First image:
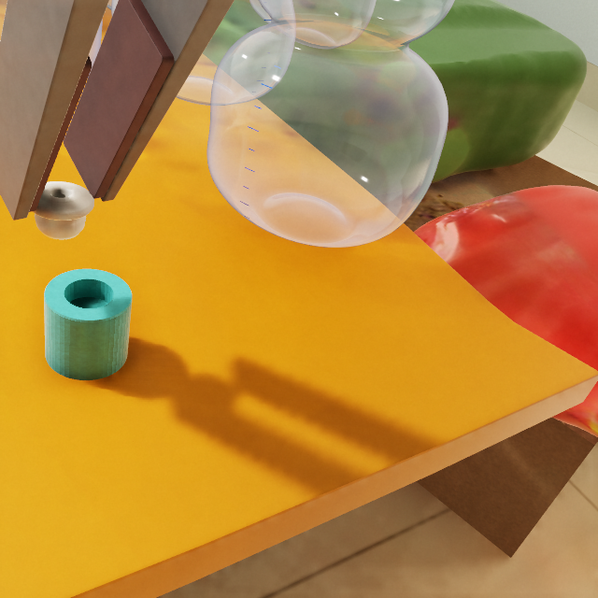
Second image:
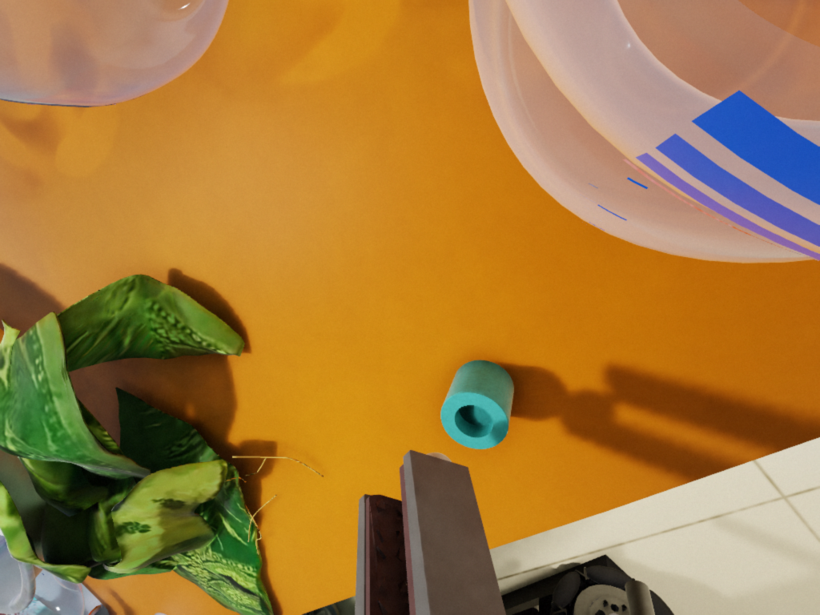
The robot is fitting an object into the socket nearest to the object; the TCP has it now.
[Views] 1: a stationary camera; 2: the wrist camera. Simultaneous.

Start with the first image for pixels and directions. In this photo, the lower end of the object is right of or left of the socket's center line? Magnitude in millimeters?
left, 8.0 mm
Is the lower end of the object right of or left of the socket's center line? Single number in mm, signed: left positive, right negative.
8.0
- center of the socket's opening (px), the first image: [89, 293]
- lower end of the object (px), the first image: [60, 229]
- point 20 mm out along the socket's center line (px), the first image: [91, 237]
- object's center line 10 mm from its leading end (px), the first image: [60, 197]
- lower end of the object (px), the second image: [438, 464]
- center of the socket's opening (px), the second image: [473, 421]
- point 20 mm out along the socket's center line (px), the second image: [462, 460]
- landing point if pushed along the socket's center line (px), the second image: [452, 423]
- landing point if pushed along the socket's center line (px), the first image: [60, 291]
